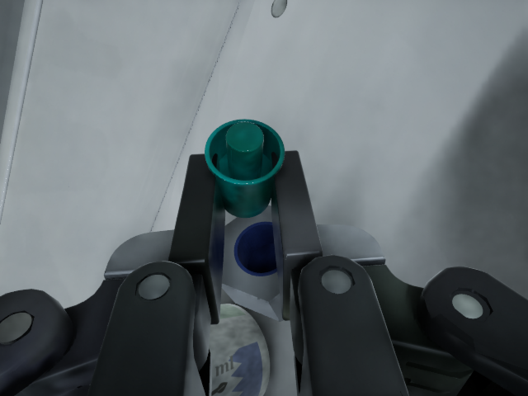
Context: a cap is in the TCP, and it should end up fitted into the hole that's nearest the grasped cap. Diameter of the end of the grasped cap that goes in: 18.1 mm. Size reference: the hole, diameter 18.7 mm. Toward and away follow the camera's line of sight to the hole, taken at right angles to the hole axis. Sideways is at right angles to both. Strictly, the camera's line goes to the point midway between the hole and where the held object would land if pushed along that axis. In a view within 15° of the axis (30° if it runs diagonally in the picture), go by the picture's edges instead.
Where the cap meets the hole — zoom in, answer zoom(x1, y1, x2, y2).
zoom(180, 80, 410, 310)
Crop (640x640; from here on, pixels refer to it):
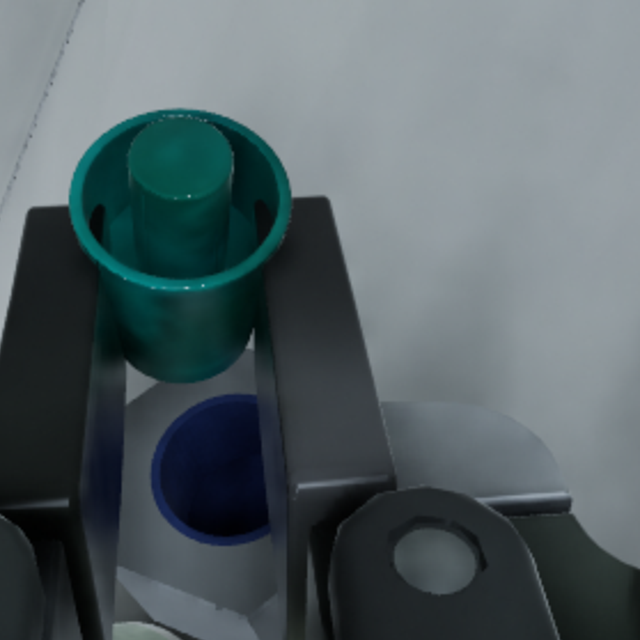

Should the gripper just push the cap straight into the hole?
Not yet. Swing the cap's back end 10° to the left and 9° further from the camera, pivoting on its leading end. Move the cap 2 mm to the left and 3 mm nearer to the camera. Then slide it straight in.
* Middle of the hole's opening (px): x=230, y=466
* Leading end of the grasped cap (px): x=181, y=320
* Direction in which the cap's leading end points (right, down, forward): [-0.04, 0.47, 0.88]
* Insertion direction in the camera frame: [0.19, 0.53, 0.83]
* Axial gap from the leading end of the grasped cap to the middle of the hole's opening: 29 mm
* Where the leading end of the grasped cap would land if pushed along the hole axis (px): x=233, y=440
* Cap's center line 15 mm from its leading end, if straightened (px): x=144, y=233
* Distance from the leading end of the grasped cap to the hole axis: 4 mm
